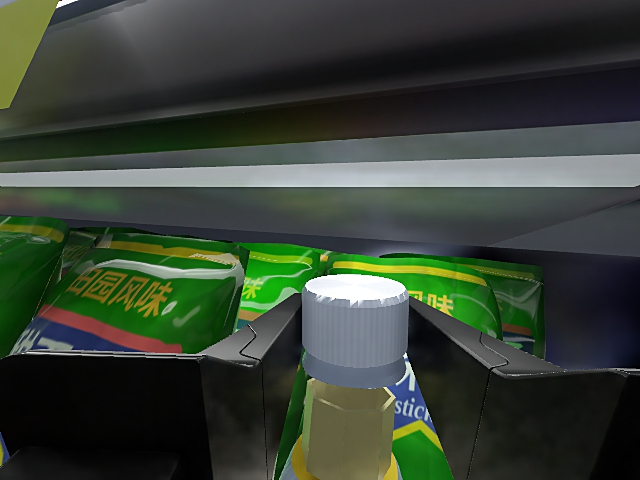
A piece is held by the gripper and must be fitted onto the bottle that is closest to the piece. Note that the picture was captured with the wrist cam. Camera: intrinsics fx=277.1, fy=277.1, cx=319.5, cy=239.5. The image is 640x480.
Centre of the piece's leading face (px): (353, 356)
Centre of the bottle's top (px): (350, 388)
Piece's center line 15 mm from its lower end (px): (353, 316)
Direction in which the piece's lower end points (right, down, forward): [0.00, 1.00, 0.09]
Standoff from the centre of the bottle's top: 11.0 mm
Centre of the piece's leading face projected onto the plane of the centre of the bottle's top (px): (350, 388)
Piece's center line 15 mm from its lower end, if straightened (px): (356, 314)
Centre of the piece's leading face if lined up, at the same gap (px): (352, 357)
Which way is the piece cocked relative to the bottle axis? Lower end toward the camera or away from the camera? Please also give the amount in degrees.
9.3° away
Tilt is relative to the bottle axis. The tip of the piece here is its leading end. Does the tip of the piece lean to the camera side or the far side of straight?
It leans to the far side, by 9.3°.
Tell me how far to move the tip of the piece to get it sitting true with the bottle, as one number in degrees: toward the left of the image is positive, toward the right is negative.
3.9°
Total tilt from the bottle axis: 10.1°
